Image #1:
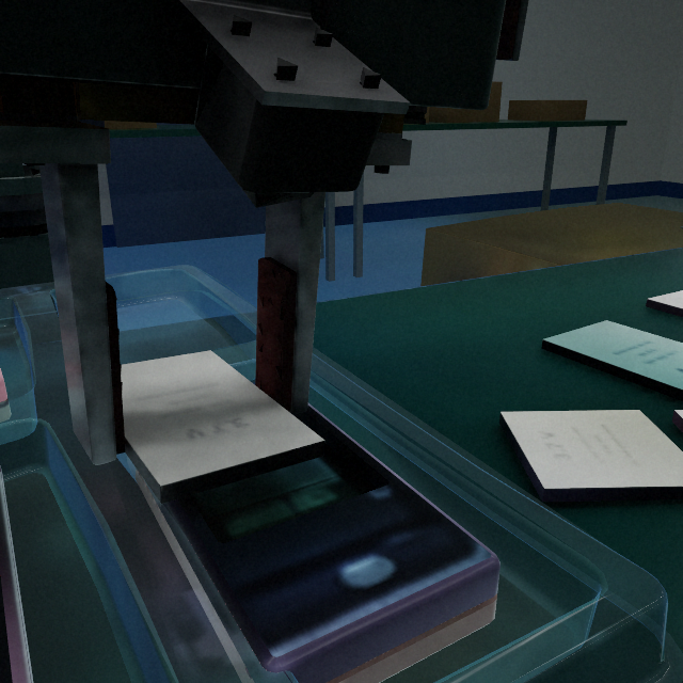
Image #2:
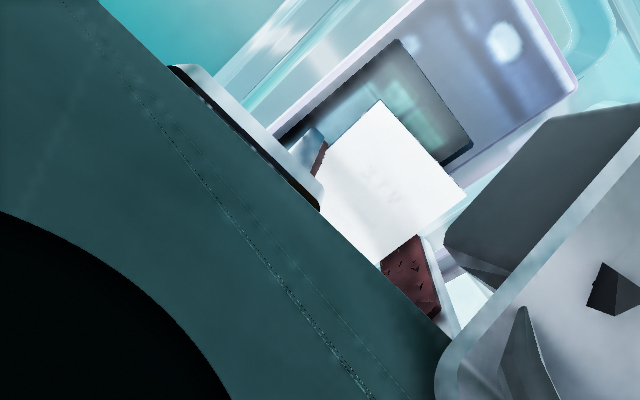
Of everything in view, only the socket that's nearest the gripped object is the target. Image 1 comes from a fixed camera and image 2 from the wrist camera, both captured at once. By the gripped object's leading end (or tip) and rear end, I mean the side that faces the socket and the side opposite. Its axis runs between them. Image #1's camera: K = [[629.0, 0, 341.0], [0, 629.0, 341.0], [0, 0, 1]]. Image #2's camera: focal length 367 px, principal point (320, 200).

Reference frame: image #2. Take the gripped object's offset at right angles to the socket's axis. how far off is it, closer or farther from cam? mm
farther, 16.8 mm
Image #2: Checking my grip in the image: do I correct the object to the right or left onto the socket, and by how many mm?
Right, 0.9 mm
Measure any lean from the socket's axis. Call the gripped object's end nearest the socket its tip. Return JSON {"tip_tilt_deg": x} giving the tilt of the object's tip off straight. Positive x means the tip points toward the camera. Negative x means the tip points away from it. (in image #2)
{"tip_tilt_deg": -4}
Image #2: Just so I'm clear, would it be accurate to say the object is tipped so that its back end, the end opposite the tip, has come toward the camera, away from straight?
Yes
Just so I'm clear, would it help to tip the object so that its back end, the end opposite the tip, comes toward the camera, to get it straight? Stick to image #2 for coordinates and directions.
No
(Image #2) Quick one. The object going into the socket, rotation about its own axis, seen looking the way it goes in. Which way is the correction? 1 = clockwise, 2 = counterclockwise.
1
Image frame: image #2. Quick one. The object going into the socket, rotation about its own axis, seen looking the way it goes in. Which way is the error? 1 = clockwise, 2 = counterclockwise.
2
